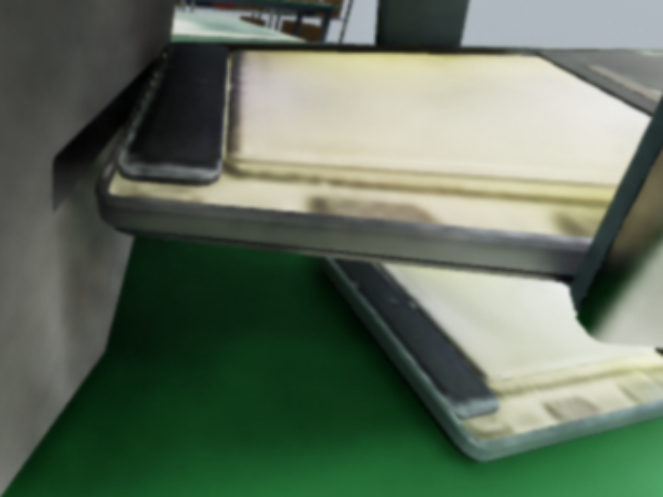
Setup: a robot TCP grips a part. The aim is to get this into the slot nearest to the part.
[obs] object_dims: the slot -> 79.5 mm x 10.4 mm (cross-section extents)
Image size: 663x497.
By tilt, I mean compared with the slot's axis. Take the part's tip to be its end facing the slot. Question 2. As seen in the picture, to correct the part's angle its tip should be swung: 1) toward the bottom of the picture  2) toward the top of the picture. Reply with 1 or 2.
2
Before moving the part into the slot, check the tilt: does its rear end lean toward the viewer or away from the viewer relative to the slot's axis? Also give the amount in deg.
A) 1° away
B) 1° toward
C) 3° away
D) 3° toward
D
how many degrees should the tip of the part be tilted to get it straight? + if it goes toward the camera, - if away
+3°
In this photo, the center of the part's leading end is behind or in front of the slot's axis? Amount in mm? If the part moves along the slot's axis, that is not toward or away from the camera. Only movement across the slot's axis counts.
behind, 1.7 mm
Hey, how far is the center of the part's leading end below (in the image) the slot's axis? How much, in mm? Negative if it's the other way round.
-0.7
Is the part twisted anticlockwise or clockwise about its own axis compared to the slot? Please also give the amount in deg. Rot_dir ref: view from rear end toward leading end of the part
anticlockwise, 11°
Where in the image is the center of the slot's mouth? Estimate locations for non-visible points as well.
(125, 105)
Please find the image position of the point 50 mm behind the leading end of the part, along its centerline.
(343, 114)
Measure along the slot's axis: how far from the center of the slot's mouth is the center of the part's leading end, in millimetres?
3.8 mm
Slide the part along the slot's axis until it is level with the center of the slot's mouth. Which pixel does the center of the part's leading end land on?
(127, 102)
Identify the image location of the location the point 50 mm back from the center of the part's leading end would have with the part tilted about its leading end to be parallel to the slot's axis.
(339, 139)
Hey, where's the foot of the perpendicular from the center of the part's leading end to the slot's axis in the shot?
(139, 107)
